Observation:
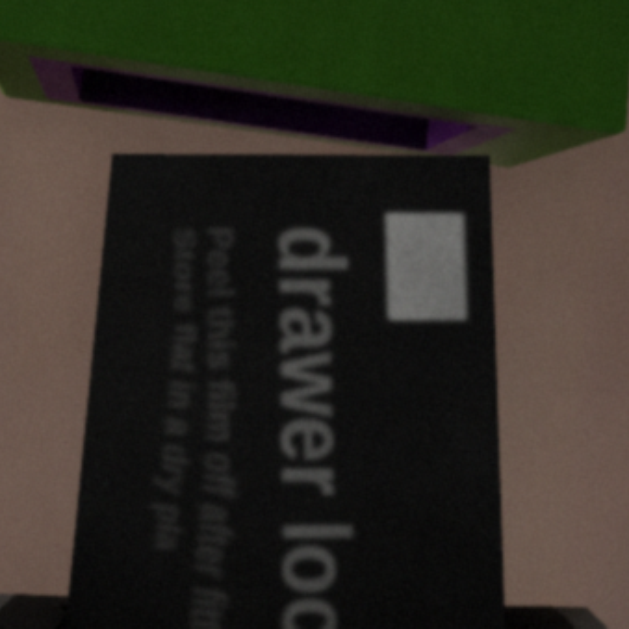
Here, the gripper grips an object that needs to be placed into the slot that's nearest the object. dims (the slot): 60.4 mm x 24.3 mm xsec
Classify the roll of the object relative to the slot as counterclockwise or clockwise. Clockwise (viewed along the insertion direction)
counterclockwise
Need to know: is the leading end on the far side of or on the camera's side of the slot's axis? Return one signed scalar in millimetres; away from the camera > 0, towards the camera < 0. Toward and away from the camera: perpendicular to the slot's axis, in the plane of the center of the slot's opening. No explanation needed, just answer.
-5.0
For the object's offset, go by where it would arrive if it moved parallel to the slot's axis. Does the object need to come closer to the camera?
No.
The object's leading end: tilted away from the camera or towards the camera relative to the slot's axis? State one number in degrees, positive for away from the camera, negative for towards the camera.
0.4
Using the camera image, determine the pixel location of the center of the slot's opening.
[270, 113]
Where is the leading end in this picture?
[300, 160]
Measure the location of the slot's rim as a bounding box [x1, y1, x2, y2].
[70, 66, 477, 150]
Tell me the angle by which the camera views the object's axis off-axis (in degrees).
80.7°
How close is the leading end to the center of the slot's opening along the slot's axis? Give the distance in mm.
7.9 mm
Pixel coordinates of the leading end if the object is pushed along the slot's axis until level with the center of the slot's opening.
[306, 110]
